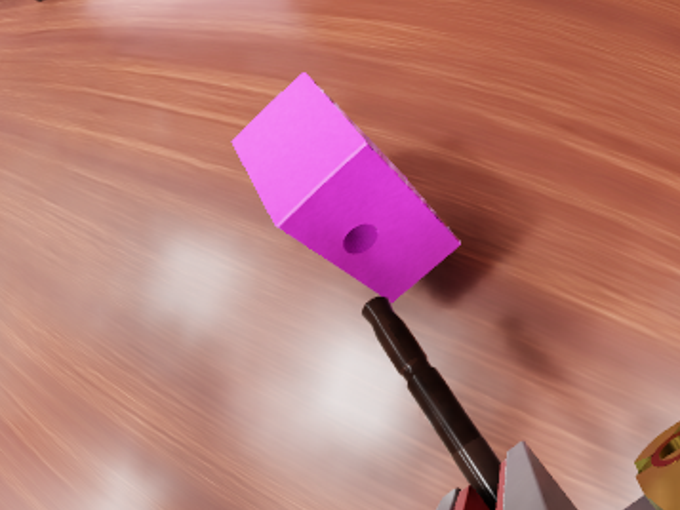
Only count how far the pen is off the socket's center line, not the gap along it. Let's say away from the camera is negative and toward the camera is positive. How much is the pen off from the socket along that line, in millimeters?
-5.5 mm
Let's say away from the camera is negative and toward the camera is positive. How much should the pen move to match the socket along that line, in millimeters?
+5.5 mm
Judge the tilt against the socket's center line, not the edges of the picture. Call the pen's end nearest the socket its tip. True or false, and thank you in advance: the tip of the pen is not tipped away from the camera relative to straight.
True
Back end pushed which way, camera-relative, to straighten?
Toward the camera.
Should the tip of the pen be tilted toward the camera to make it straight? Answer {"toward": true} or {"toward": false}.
{"toward": false}
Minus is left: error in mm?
-6.7 mm
